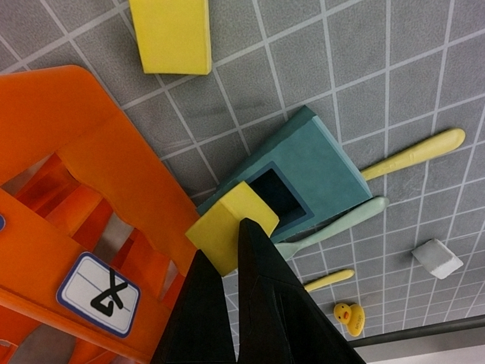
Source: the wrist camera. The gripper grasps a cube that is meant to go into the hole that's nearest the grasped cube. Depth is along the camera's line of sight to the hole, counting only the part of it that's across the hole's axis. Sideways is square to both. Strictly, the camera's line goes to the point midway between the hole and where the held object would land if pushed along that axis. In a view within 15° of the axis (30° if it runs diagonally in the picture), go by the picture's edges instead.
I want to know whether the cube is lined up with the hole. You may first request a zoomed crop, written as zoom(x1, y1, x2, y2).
zoom(160, 110, 320, 270)
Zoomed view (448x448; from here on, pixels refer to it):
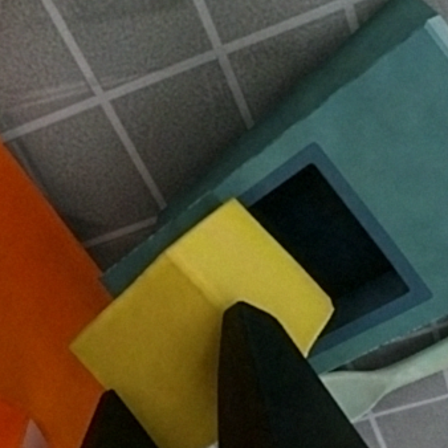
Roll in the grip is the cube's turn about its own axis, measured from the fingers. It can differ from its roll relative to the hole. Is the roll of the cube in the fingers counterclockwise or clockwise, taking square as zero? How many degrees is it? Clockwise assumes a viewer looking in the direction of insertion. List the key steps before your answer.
Across its leading end, its midline runs from (188, 238) to (285, 342)
Square in the fingers, that would run from (191, 235) to (281, 344)
So it's rolled about 4° counterclockwise
Final answer: Counterclockwise, 4 degrees
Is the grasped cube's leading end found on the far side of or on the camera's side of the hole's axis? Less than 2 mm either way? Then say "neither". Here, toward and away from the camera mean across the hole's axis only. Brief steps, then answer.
Leading end at (236, 290), hole at (299, 264)
Gap along the axis ≈ 4.0 mm
Pushed straight in, it lands at (242, 282)
Its miss has a component of 49.6 px away from the camera
Scale that way ≈ 3.52 px/mm
Offset = 49.6 / 3.52 = 14.1 mm
Final answer: Far side
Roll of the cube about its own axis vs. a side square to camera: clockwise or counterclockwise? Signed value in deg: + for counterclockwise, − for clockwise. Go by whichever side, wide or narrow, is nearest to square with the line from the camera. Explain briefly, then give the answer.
Across its leading end, its midline runs from (188, 238) to (285, 342)
Square to the camera, that would run from (182, 245) to (292, 335)
So it's rolled about 10° clockwise
Final answer: -10
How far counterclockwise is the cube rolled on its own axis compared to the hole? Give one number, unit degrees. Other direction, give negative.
6
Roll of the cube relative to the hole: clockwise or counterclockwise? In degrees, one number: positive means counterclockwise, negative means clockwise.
6
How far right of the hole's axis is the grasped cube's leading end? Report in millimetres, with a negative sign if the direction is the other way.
-8.1
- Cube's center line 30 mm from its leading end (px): (181, 359)
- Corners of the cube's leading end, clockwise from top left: (147, 277), (234, 194), (337, 304), (239, 375)
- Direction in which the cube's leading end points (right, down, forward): [0.37, -0.32, 0.87]
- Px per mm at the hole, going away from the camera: 3.7
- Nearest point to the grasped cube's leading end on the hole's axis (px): (295, 271)
